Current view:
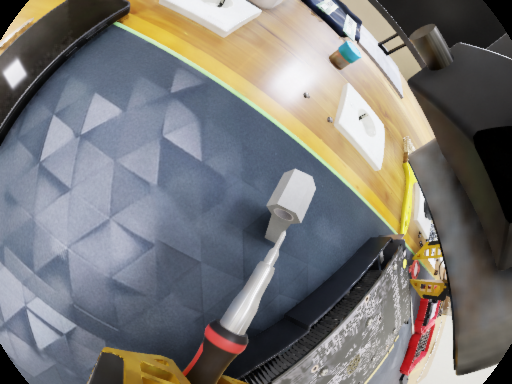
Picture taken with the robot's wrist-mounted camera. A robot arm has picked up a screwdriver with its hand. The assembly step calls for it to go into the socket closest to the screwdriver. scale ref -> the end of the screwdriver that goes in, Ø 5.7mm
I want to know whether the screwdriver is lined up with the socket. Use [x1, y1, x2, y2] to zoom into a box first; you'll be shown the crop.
[230, 180, 360, 310]
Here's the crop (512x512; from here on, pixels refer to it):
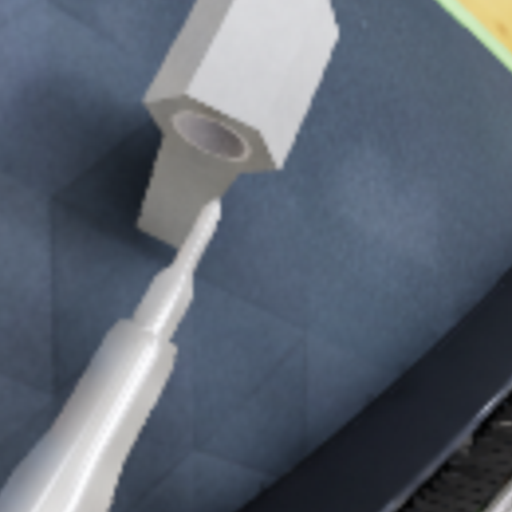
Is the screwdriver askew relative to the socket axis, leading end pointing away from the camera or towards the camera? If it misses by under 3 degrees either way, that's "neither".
neither
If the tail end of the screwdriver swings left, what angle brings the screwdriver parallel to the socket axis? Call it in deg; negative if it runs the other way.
-1
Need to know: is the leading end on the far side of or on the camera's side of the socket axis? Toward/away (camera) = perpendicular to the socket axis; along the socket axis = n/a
camera's side
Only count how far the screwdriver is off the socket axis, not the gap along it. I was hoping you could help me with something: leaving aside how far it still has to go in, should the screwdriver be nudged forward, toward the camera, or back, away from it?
back
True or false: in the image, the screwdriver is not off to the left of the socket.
True
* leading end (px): (218, 197)
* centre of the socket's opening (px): (210, 136)
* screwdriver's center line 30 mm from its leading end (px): (71, 473)
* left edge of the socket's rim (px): (176, 120)
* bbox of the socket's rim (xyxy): [176, 115, 245, 157]
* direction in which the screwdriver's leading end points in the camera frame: [0.47, -0.78, 0.41]
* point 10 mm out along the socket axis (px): (170, 217)
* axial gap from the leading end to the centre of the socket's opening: 7.3 mm
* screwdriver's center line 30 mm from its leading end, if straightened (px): (74, 474)
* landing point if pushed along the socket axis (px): (248, 135)
